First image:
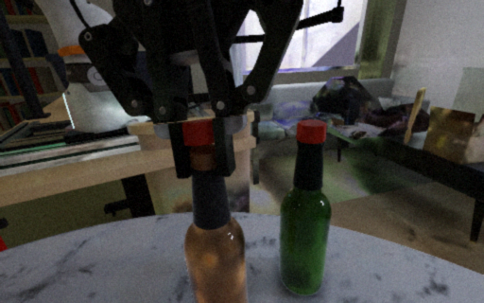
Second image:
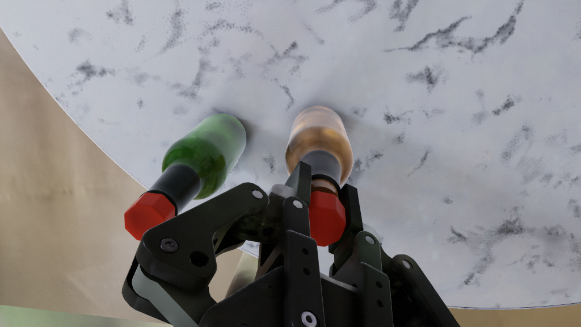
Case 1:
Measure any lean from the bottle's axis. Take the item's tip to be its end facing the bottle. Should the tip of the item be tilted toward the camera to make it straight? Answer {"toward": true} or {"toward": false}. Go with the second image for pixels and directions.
{"toward": false}
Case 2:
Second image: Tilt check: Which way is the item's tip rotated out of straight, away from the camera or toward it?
The tip is rotated 8° toward the camera.
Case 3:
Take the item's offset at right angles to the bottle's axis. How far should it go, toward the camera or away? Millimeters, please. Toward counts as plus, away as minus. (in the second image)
+1.8 mm
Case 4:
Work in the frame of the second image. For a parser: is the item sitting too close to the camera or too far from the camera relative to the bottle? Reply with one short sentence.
It is too far from the camera.
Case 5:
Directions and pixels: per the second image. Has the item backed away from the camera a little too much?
Yes
